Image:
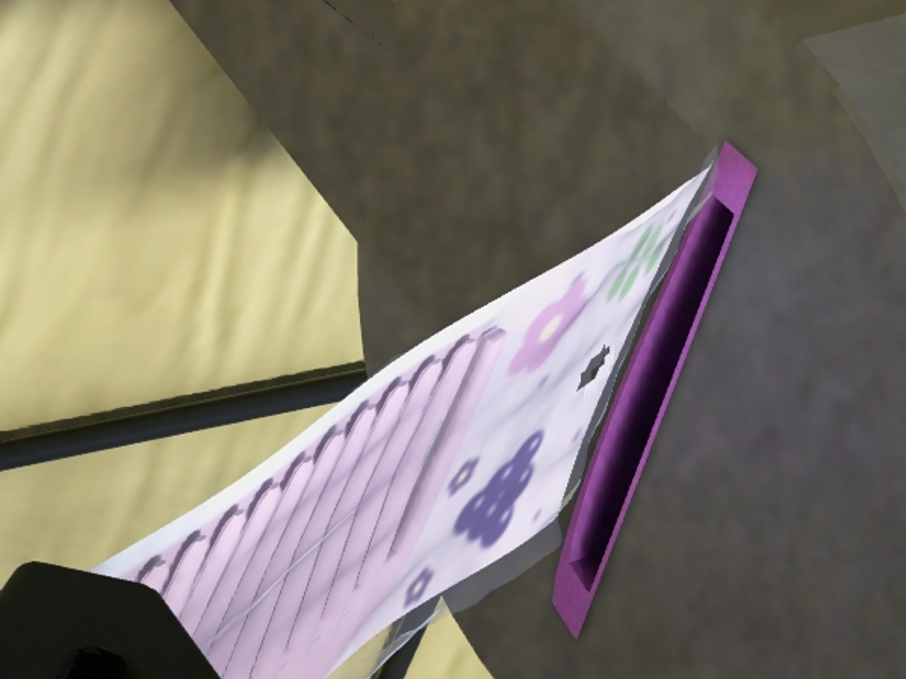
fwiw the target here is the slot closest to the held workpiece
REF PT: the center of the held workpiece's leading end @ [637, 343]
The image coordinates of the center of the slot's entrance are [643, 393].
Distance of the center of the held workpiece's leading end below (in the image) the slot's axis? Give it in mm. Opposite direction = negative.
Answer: -6.4

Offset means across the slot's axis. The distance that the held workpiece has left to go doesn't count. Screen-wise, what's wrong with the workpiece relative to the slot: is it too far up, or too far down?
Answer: It's too far up on the screen.

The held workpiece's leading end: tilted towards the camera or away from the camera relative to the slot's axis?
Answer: Away

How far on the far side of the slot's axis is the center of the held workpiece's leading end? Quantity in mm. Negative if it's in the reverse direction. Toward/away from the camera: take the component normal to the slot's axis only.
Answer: -6.0

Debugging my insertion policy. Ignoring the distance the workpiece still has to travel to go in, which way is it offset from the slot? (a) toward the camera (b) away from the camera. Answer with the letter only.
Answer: a

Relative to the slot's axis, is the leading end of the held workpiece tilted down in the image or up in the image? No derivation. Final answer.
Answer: Up

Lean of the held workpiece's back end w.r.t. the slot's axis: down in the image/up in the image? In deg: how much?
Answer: 12 deg down

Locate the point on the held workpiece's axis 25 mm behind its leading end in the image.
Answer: [541, 415]

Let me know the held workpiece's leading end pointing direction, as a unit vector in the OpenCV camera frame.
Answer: [0.49, -0.34, 0.80]

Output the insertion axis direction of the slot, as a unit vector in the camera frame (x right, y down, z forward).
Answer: [0.75, -0.22, 0.62]

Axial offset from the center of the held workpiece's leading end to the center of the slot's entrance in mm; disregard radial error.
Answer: 3.2 mm

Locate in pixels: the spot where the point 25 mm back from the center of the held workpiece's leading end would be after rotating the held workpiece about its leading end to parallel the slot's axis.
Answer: [488, 389]

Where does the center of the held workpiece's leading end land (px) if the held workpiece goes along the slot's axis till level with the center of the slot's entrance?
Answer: [656, 337]

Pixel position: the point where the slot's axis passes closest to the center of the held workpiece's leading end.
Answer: [624, 399]
